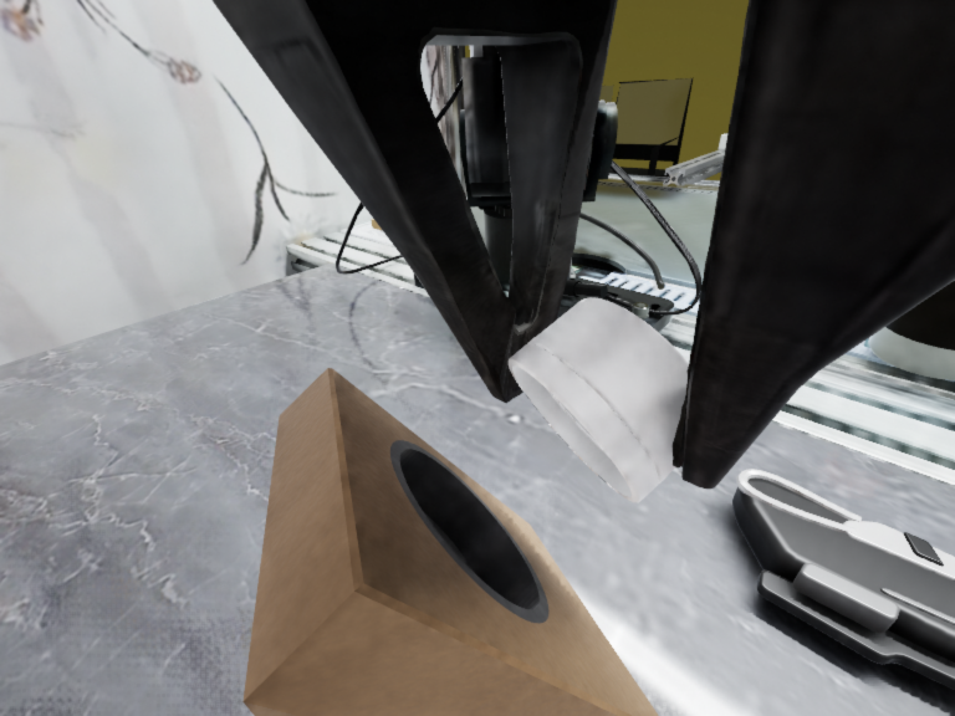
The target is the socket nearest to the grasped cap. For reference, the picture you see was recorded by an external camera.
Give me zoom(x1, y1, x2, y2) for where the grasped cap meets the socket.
zoom(190, 196, 710, 716)
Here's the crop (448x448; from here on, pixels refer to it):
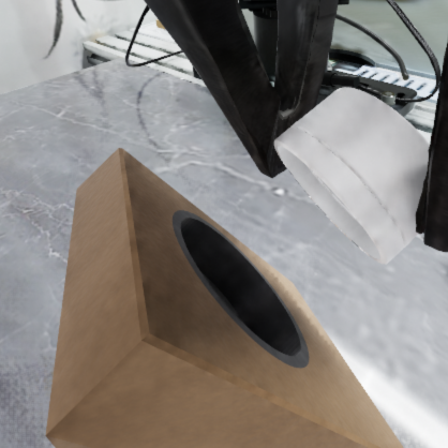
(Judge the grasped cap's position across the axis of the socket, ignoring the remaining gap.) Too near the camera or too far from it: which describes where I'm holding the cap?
Too near the camera.
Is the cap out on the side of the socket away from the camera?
No
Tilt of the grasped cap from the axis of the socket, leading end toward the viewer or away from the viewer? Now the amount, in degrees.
toward, 5°
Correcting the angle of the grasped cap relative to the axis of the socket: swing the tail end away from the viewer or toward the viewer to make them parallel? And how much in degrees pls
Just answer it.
toward, 5°
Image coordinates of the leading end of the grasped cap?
[324, 200]
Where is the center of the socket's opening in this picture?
[240, 279]
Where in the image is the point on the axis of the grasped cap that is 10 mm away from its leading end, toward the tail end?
[362, 168]
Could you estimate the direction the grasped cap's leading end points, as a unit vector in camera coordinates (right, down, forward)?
[-0.76, 0.64, -0.09]
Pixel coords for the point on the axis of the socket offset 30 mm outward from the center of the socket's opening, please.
[345, 175]
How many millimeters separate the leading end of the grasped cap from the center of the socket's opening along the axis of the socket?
23.1 mm
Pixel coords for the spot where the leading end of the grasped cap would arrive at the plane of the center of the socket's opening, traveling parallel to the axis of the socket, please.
[241, 284]
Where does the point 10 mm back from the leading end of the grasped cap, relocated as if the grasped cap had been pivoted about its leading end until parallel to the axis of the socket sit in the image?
[360, 165]
